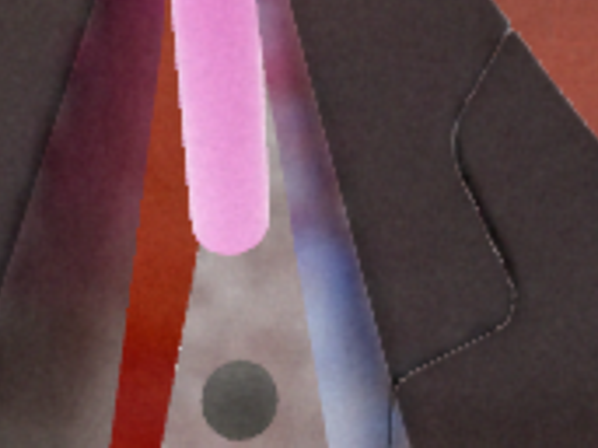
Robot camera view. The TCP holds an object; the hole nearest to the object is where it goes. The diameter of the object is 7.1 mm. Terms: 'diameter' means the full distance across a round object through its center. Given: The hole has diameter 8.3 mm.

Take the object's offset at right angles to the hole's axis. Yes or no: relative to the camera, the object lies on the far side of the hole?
No

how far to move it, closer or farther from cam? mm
farther, 2.6 mm

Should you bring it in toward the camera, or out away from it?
Out away from it
